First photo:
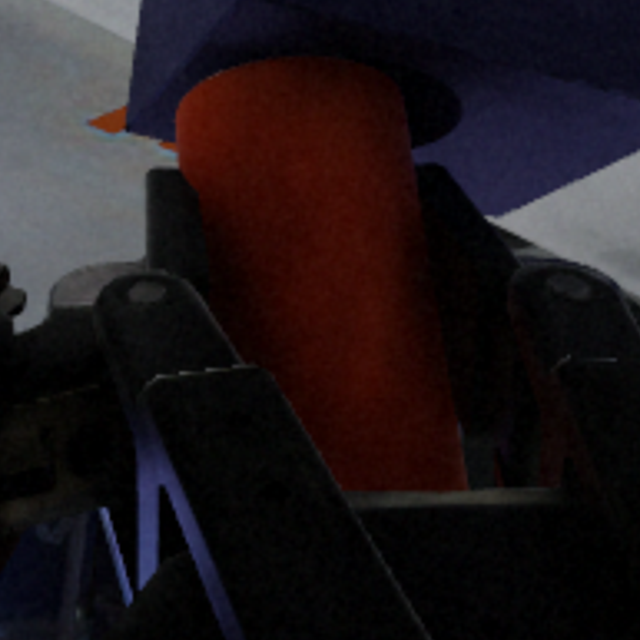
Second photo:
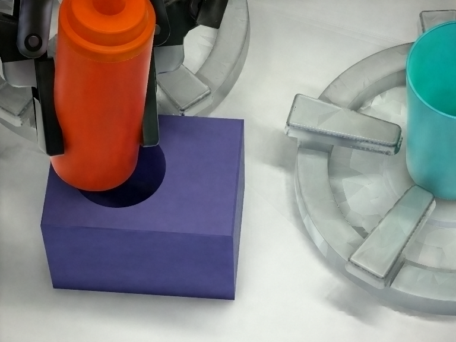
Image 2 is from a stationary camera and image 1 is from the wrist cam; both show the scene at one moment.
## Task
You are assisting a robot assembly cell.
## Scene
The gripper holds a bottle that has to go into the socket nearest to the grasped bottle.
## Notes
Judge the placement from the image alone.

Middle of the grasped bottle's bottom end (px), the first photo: (287, 105)
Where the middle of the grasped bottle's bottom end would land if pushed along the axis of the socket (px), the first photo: (288, 90)
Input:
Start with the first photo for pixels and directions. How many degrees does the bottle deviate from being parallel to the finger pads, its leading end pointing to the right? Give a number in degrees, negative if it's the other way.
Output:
-1
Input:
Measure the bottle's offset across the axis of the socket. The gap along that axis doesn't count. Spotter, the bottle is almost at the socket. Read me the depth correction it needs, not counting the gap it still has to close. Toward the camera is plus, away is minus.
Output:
-6.4 mm
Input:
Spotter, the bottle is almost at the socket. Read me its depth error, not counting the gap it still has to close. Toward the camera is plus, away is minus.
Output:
+6.4 mm
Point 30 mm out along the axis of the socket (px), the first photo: (335, 299)
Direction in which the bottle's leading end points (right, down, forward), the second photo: [-0.12, 0.58, 0.81]
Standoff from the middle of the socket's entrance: 2.5 mm
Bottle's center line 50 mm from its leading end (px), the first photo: (325, 453)
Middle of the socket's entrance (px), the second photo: (118, 167)
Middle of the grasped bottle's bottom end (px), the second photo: (93, 156)
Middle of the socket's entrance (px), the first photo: (340, 110)
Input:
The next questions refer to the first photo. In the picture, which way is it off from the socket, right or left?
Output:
left
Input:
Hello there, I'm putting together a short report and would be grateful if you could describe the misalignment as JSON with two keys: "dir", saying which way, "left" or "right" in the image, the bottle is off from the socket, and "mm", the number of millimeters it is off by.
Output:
{"dir": "left", "mm": 8.2}
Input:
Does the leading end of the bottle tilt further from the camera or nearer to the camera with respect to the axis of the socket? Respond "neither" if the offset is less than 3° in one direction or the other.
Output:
neither
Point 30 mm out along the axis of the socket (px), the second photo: (113, 125)
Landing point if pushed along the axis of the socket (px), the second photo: (94, 160)
